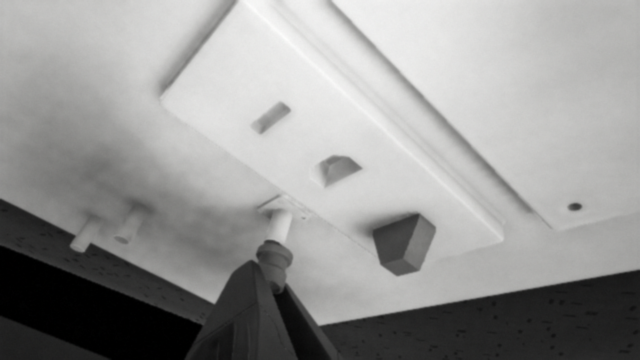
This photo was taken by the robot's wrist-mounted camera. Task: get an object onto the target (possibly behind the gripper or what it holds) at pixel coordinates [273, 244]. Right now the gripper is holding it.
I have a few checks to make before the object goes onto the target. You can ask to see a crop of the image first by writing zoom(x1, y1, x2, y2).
zoom(230, 210, 330, 310)
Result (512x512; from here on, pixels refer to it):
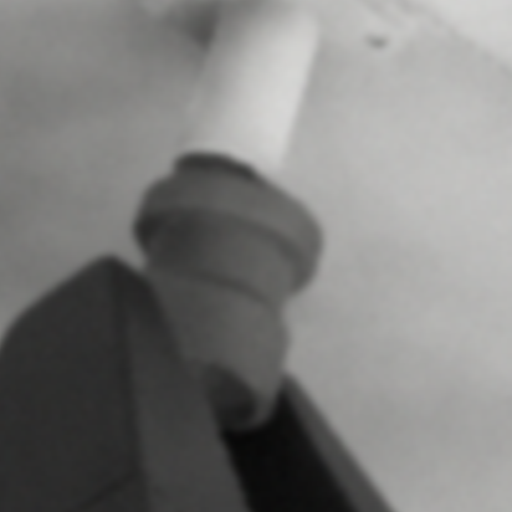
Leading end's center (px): (234, 217)
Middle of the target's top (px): (221, 178)
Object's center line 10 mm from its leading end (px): (201, 332)
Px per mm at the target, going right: 12.7
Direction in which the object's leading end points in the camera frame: [0.18, -0.75, 0.63]
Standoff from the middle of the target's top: 2.0 mm
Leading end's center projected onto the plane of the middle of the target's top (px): (241, 195)
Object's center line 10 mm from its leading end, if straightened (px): (197, 332)

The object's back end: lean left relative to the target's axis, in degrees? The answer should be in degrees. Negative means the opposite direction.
-1

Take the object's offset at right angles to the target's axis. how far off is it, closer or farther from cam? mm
farther, 1.9 mm

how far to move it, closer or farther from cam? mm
closer, 1.9 mm
